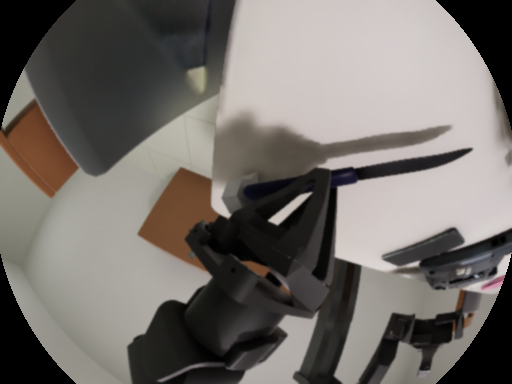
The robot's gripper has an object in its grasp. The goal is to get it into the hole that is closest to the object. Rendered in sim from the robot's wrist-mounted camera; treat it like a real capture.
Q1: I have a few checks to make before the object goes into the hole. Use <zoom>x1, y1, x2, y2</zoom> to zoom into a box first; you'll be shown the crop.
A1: <zoom>190, 150, 290, 250</zoom>
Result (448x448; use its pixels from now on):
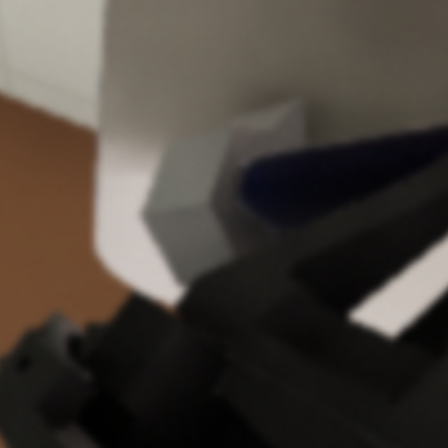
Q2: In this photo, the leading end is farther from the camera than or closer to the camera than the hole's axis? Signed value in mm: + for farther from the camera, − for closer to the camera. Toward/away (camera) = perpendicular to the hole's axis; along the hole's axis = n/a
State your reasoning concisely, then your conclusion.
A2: Leading end at [254, 203], hole at [272, 202]
Gap along the axis ≈ 1.2 mm
Pushed straight in, it lands at [250, 203]
Its miss has a component of 21.0 px closer to the camera
Scale that way ≈ 2.87 px/mm
Offset = 21.0 / 2.87 = 7.3 mm
Final answer: -7.3
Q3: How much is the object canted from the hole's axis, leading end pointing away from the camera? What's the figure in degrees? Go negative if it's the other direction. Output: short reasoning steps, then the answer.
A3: If it were straight, the object would be seen about 46° from end-on
It's seen about 50° from end-on
Its back end leans 50 - 46 = 4° farther from the camera, so its leading end points closer to the camera
Final answer: -4
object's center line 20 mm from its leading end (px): [322, 190]
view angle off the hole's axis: 47°
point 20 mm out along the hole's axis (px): [335, 190]
